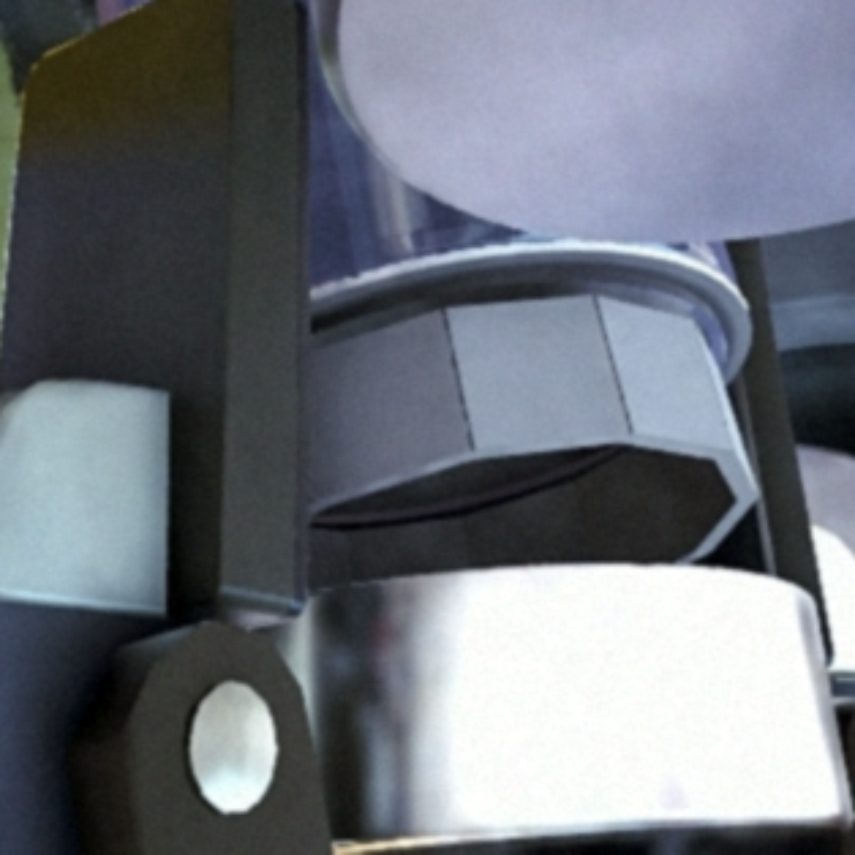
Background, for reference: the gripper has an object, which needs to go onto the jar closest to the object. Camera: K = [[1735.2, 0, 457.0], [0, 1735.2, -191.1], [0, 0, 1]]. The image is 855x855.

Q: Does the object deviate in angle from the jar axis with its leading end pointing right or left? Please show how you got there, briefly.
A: Leading end at [472, 642]
10 mm back along its center line: [486, 823]
If it were straight, that would be at [506, 817]
The difference has a component of 21.7 px left
At about 16.77 px/mm, that's 21.7 / 16.77 = 1.3 mm
Its tail end leans asin(1.3 / 10) = 7° that way, so its leading end points right
=> Right
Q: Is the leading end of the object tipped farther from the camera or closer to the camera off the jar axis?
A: Closer
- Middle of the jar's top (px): [481, 559]
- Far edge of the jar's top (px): [496, 640]
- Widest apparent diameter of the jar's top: 575 px
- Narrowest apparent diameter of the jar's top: 188 px
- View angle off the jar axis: 73°
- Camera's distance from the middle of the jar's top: 12.3 cm
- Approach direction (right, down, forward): [-0.20, -0.74, 0.64]
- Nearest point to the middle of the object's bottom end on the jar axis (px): [496, 634]
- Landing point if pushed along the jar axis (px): [457, 566]
